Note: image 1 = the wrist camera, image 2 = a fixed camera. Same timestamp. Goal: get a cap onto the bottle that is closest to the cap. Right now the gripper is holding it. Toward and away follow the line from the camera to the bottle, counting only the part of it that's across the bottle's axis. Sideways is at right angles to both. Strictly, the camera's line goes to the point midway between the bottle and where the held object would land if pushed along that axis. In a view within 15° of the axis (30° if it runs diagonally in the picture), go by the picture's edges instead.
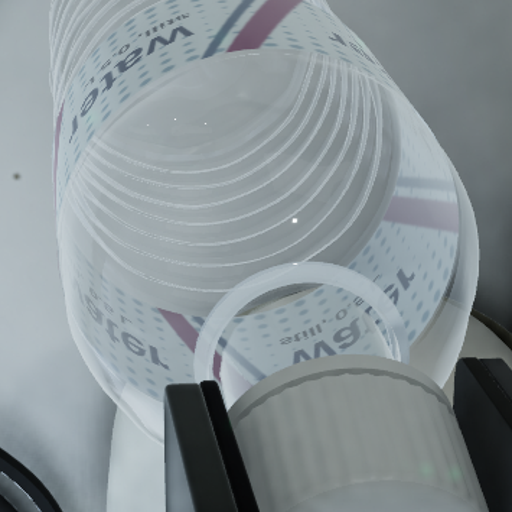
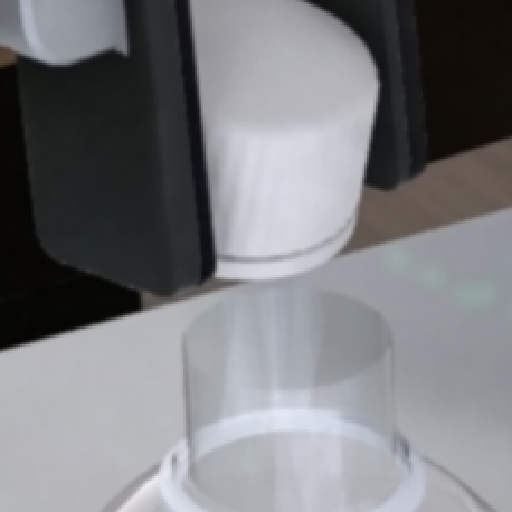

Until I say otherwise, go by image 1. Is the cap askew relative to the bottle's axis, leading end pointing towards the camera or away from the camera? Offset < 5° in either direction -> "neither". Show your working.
If it were straight, the cap would be seen about 33° from end-on
It's seen about 46° from end-on
Its rear end leans 46 - 33 = 13° away from the camera, so its leading end points towards the camera
So: Towards
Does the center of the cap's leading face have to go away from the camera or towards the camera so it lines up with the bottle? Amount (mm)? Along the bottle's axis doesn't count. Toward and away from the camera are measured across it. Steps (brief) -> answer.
Image 1: leading end at (333, 447), bottle at (324, 427)
Image 2: leading end at (225, 198), bottle at (286, 337)
Let g be the gap along the axis, d the offset away from image 1's camera, and s the offset to the right in image 1
s ≈ 0.2 mm
In image 1 it looks 2.3 mm out along the axis: 0.53 g + 0.85 d = 2.3
In image 2 it looks 14.8 mm out along the axis: 0.87 g - 0.23 d + 0.43 s = 14.8
Solving: g = 15.1 mm, d = -6.7 mm
So: Away, 6.7 mm
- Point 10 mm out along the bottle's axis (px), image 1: (340, 471)
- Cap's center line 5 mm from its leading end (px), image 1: (342, 479)
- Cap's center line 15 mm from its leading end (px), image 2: (245, 82)
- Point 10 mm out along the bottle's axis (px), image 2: (283, 254)
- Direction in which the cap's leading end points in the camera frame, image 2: [-0.13, 0.76, 0.63]
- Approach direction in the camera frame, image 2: [0.04, 0.87, 0.50]
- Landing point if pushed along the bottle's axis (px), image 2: (230, 324)
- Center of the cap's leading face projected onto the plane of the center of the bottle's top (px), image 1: (309, 382)
